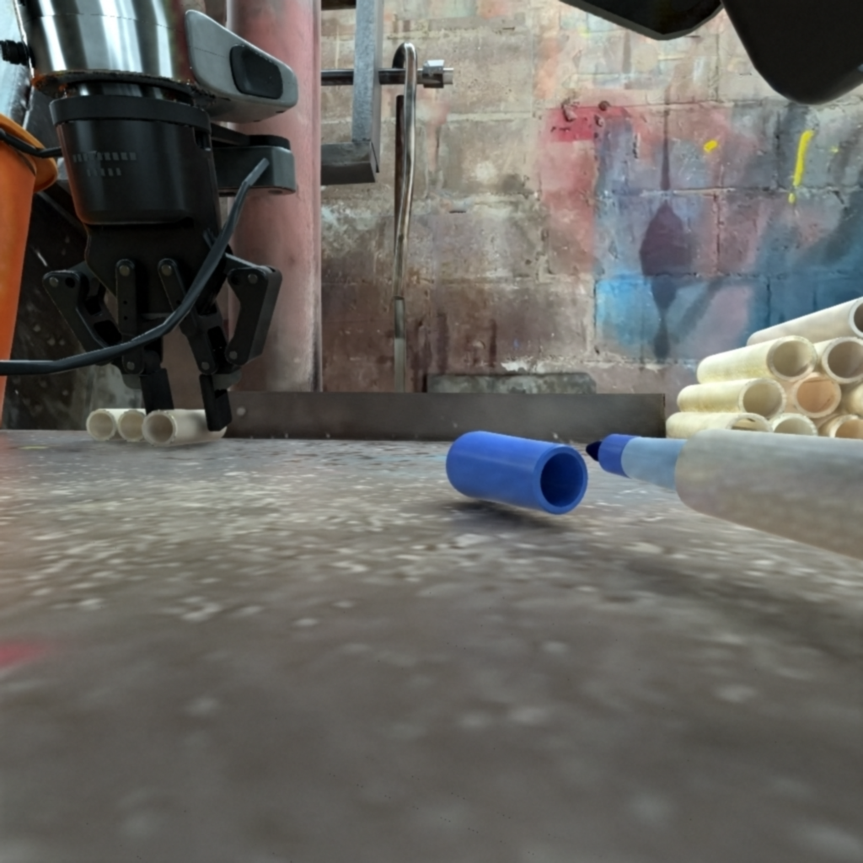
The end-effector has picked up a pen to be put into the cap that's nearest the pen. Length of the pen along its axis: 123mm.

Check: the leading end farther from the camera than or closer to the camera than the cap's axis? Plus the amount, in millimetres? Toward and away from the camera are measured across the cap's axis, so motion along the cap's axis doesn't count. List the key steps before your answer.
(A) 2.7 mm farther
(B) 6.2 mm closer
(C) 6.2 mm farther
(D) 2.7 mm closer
Leading end at (588, 449), cap at (562, 479)
Gap along the axis ≈ 3.5 mm
Pushed straight in, it lands at (576, 447)
Its miss has a component of 9.9 px farther from the camera
Scale that way ≈ 3.7 px/mm
Offset = 9.9 / 3.7 = 2.7 mm
So: A
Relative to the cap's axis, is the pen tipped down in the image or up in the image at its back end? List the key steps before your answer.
Leading end at (588, 449)
30 mm back along its center line: (719, 473)
If it were straight, that would be at (723, 462)
The difference has a component of 11.4 px down in the image
At about 6.41 px/mm, that's 11.4 / 6.41 = 1.8 mm
Its back end leans asin(1.8 / 30) = 3° that way, so its leading end points up in the image
So: down
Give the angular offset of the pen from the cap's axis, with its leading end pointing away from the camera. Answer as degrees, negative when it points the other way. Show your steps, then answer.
If it were straight, the pen would be seen about 43° from end-on
It's seen about 42° from end-on
Its back end leans 43 - 42 = 1° closer to the camera, so its leading end points farther from the camera
So: 1
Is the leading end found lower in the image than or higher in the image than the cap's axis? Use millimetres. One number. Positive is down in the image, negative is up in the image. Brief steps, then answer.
Leading end at (588, 449), cap at (562, 479)
Gap along the axis ≈ 3.5 mm
Pushed straight in, it lands at (576, 447)
Its miss has a component of 33.8 px up in the image
Scale that way ≈ 4.76 px/mm
Offset = 33.8 / 4.76 = 7.1 mm
So: -7.1
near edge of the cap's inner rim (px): (540, 477)
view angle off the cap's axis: 41°
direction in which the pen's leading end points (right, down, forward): [-0.42, -0.10, 0.90]
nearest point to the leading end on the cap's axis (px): (573, 482)
